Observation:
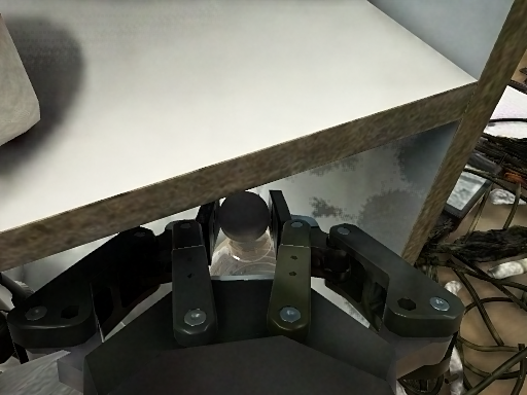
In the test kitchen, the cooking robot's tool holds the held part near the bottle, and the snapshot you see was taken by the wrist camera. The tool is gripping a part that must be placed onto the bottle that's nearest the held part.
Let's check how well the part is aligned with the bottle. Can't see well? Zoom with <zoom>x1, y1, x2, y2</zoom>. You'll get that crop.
<zoom>200, 190, 310, 300</zoom>
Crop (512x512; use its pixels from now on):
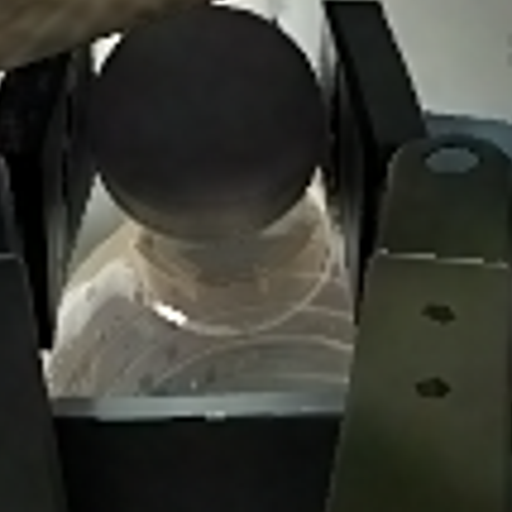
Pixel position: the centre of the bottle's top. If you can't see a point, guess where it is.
(224, 202)
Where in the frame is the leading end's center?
(207, 136)
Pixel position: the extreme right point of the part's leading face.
(320, 118)
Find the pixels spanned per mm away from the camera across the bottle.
7.1
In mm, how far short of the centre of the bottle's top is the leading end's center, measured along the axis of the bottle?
9.6 mm
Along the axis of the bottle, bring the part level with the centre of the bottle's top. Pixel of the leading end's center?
(215, 183)
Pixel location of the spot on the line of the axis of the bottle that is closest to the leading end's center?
(216, 155)
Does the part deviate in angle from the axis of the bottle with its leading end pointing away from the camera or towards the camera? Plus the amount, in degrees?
Away, 14 degrees
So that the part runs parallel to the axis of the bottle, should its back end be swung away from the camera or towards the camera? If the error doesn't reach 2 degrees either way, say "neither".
Away
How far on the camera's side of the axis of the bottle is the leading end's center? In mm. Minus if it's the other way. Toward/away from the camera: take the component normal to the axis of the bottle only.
-2.8
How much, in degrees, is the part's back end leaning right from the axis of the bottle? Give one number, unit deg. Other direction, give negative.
3
